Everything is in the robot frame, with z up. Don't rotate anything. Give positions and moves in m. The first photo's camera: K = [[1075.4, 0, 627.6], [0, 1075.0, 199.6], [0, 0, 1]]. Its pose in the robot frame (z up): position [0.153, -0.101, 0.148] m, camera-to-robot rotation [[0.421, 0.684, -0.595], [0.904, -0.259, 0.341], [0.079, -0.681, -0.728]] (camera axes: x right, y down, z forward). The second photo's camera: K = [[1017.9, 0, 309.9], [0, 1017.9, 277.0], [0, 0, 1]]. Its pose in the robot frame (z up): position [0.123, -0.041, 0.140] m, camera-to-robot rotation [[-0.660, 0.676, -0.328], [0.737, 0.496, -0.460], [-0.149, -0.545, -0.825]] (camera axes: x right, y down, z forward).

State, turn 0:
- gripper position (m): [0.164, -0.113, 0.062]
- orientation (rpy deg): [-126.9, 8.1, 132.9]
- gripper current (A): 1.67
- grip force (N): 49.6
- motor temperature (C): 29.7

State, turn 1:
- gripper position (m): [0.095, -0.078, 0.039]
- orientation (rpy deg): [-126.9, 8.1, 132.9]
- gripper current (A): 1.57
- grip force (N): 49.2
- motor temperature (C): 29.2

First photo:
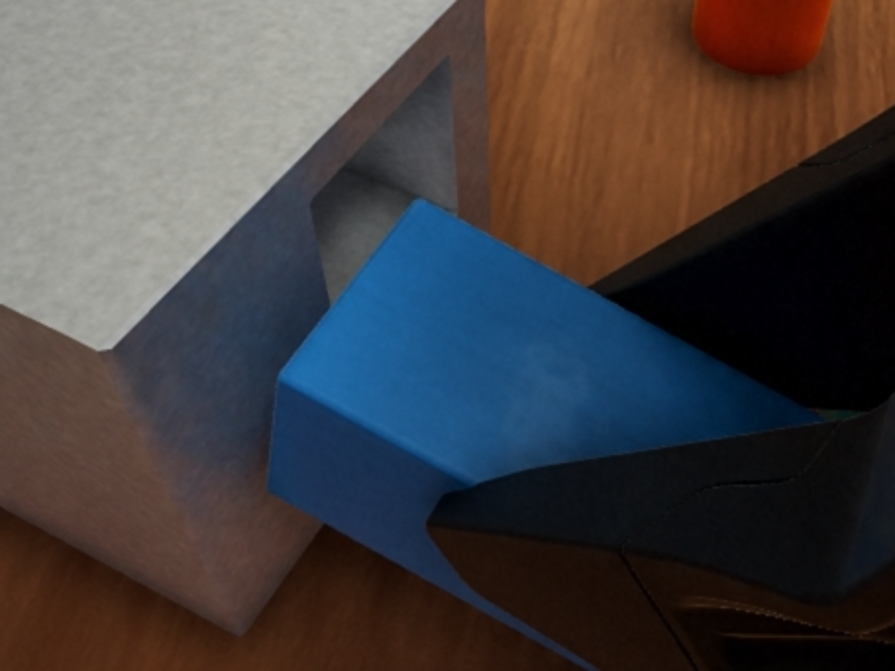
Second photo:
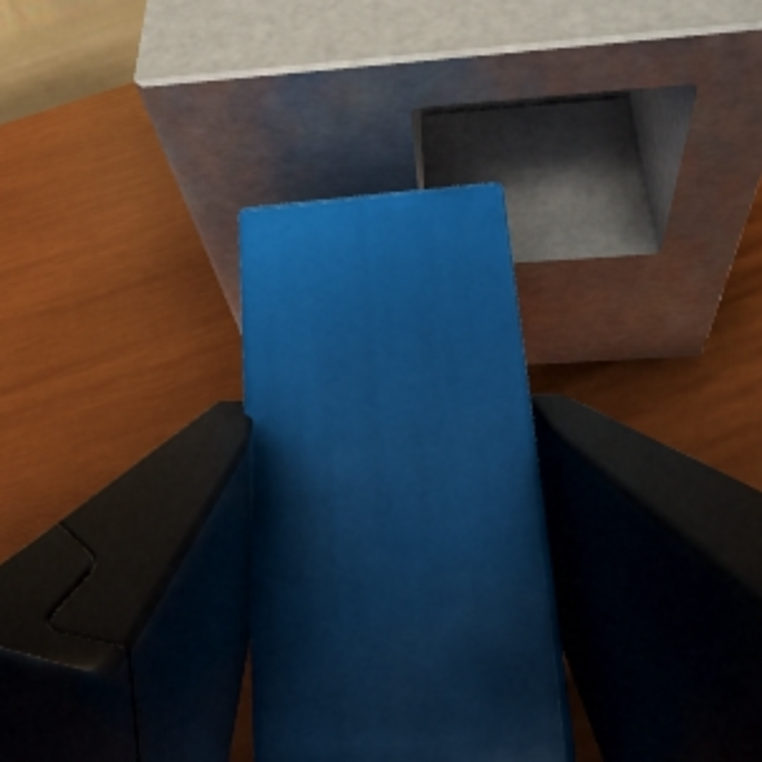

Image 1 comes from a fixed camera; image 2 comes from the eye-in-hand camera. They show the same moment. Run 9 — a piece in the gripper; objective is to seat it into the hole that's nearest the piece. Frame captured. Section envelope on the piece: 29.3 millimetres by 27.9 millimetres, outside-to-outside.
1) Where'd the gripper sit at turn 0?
[0.164, -0.113, 0.062]

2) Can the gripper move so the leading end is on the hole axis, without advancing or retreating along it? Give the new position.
[0.082, -0.063, 0.041]

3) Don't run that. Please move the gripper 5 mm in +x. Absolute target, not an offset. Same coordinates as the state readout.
[0.100, -0.078, 0.039]
